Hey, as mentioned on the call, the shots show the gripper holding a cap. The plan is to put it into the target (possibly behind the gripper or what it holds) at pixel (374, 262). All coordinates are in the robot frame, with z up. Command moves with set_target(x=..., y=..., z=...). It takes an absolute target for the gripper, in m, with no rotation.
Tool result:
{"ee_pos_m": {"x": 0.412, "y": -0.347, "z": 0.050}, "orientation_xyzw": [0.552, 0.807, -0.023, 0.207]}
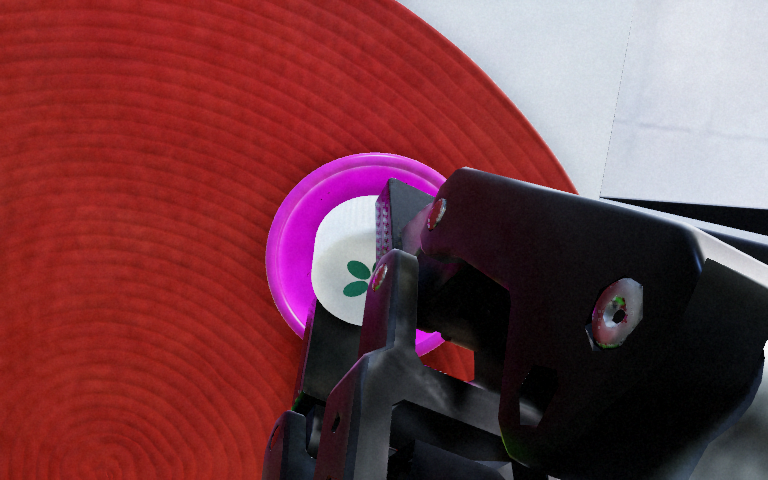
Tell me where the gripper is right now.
{"x": 0.412, "y": -0.347, "z": 0.050}
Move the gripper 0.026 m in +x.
set_target(x=0.438, y=-0.347, z=0.050)
